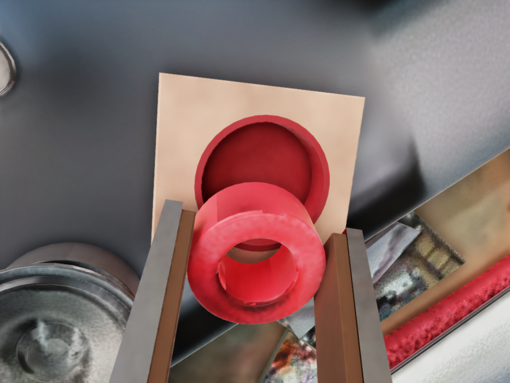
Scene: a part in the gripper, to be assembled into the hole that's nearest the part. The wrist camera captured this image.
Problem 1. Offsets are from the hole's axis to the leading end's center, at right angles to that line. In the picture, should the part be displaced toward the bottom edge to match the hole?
No
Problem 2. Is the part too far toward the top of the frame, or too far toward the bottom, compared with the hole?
Too far toward the bottom
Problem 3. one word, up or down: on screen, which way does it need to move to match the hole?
up
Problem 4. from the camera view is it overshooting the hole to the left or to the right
to the left
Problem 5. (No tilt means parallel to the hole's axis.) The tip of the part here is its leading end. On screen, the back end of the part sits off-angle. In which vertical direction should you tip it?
Up
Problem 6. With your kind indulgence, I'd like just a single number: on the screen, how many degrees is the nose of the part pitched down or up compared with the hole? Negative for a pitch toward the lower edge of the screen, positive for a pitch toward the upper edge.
+13°
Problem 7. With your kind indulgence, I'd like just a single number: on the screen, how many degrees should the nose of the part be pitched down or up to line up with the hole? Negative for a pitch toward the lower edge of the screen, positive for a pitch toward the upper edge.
-13°
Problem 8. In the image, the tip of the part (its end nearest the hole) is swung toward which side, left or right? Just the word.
right
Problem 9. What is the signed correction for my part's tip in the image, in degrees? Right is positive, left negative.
-7°
